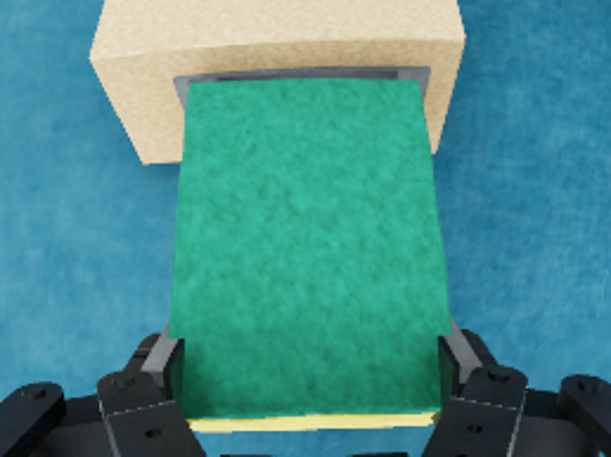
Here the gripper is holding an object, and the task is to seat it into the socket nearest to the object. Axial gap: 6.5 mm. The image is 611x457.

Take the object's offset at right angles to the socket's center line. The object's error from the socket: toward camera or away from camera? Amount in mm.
Toward camera, 7.4 mm.

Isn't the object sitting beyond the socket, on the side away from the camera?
No

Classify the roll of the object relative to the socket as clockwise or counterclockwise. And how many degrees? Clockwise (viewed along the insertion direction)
clockwise, 2.9 degrees

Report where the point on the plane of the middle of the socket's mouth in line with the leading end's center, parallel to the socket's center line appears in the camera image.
(303, 93)

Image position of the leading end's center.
(303, 109)

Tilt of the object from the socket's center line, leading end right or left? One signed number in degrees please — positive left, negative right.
0.5

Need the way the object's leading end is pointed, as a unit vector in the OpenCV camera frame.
[-0.02, -0.95, 0.31]

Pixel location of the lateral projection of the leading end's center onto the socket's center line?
(303, 122)

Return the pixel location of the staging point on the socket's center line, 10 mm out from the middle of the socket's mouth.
(303, 131)
